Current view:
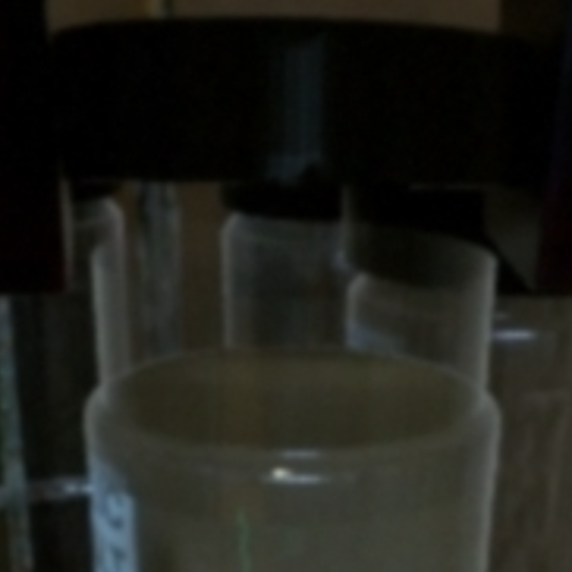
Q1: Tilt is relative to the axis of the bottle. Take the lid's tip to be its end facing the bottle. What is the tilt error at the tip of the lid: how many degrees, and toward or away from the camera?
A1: 8° toward the camera
